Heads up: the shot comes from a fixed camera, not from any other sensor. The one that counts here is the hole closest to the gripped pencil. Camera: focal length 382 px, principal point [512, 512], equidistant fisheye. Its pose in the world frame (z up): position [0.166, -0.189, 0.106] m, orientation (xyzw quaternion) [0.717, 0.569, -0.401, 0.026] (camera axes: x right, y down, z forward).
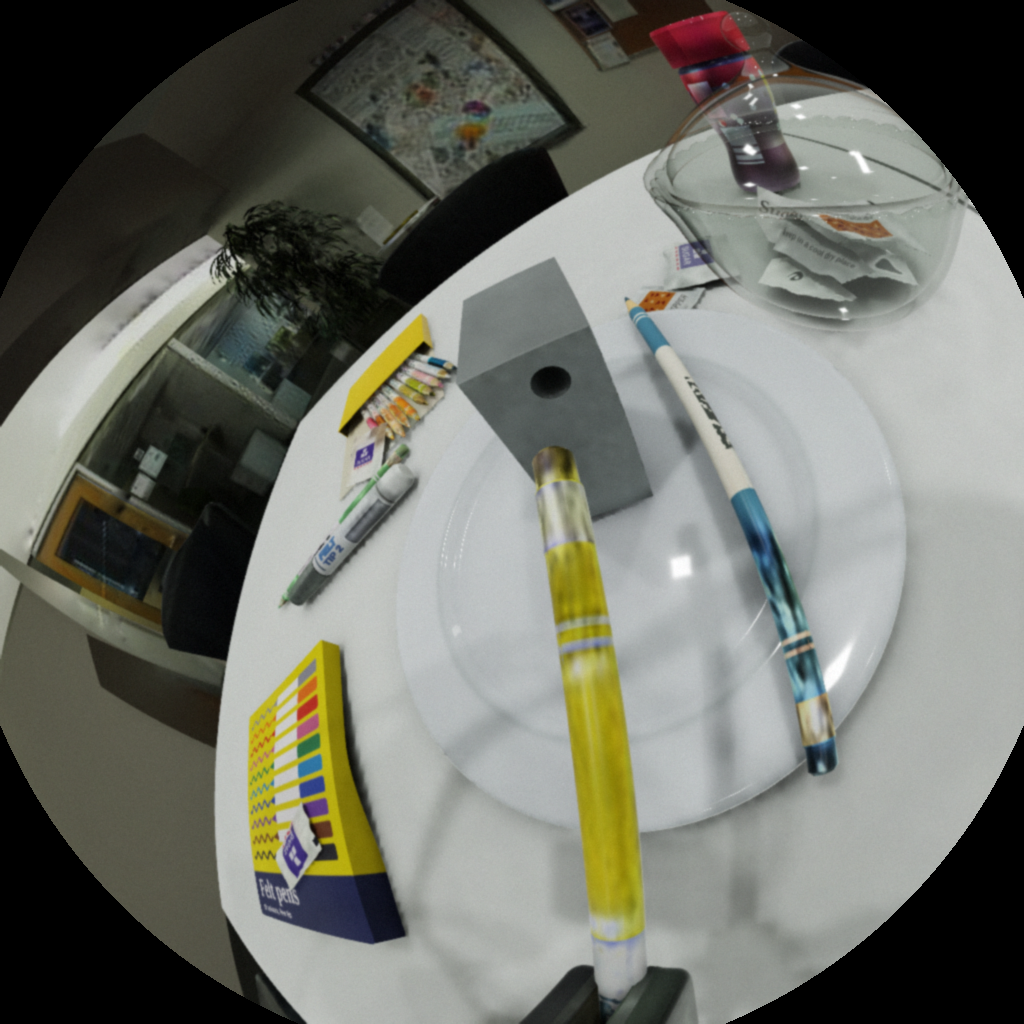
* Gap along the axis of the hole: 25.4 mm

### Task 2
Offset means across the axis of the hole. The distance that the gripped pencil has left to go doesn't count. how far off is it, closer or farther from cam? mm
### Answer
closer, 4.8 mm

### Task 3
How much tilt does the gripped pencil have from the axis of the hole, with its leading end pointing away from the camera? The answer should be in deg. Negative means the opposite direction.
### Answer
-7

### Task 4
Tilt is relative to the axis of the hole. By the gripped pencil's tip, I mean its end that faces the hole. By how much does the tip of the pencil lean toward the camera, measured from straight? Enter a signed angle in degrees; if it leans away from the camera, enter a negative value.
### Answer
7°

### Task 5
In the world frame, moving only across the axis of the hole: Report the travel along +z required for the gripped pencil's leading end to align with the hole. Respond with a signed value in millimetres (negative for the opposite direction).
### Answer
-5.4
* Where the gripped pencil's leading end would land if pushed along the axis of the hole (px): [535, 367]
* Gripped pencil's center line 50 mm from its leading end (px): [606, 793]

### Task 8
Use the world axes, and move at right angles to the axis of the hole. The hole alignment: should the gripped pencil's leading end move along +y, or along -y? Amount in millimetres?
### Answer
+y, 0.3 mm
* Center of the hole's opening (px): [550, 383]

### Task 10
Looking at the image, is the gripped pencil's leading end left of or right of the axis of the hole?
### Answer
Left

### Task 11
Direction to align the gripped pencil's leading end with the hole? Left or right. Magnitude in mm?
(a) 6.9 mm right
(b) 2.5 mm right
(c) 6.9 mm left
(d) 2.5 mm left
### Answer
b
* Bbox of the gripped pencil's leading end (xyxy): [531, 442, 573, 468]
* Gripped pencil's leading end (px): [552, 455]

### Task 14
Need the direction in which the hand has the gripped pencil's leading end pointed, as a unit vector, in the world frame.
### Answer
[-0.99, -0.01, 0.11]

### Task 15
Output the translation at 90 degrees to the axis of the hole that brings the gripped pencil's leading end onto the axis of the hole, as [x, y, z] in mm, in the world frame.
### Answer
[0.0, 0.3, -5.4]

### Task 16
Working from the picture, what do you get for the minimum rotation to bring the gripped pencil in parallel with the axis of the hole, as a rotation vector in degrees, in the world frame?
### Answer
[0, -6, 2]
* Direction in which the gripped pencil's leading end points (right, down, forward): [-0.10, -0.88, 0.47]

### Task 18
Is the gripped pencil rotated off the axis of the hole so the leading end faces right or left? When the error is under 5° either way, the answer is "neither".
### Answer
neither
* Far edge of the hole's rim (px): [554, 398]
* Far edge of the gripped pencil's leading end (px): [554, 467]
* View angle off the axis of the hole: 37°
